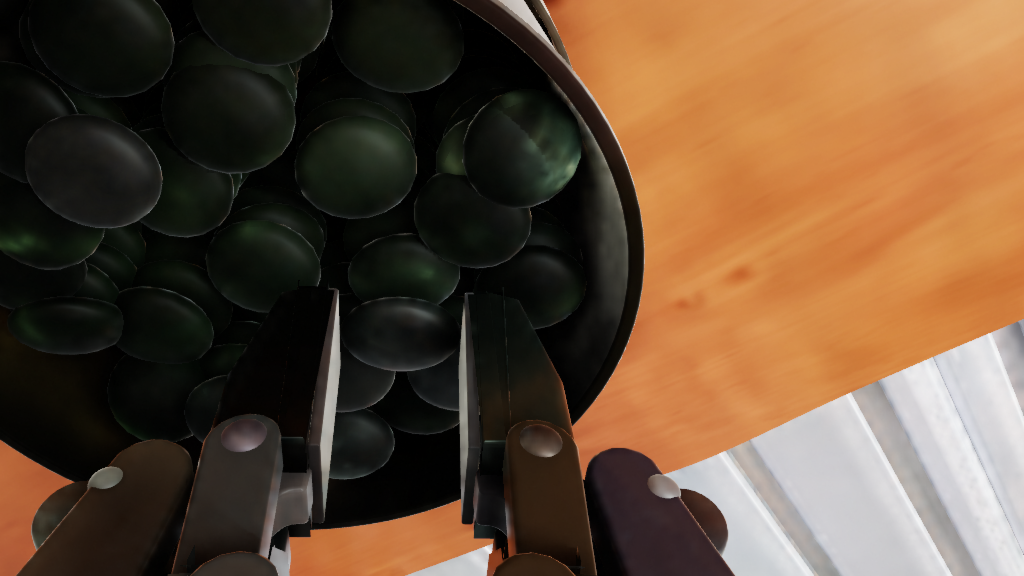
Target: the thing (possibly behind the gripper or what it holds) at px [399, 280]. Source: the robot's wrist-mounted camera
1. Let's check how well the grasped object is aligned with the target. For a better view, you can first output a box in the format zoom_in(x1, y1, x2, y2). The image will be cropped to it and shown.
zoom_in(320, 210, 530, 420)
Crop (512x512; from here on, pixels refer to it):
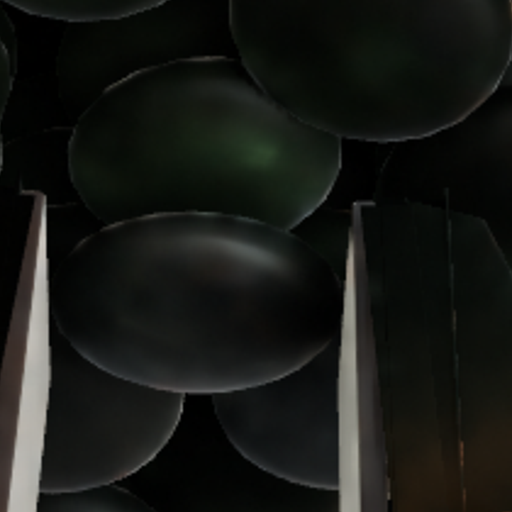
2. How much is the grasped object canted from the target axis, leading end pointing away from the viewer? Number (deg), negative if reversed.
-17
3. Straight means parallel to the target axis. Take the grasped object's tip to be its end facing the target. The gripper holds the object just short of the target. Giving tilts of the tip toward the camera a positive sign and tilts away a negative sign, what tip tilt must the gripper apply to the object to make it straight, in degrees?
-17°
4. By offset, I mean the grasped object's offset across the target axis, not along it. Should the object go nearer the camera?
Yes
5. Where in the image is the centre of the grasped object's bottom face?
(198, 280)
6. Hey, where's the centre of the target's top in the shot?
(193, 173)
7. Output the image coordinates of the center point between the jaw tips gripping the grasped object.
(198, 254)
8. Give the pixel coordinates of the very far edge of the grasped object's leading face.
(196, 351)
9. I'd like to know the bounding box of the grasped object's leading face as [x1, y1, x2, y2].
[52, 203, 342, 350]
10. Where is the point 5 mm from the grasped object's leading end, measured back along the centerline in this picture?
(195, 340)
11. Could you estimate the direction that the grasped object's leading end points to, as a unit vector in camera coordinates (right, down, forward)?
[-0.02, -0.84, 0.54]
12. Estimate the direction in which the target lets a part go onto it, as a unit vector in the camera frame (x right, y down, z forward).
[-0.06, -0.64, 0.76]
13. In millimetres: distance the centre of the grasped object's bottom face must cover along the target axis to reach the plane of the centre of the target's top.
9.8 mm
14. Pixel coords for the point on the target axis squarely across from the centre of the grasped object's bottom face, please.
(191, 259)
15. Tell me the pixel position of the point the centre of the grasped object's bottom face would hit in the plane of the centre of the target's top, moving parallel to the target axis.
(200, 193)
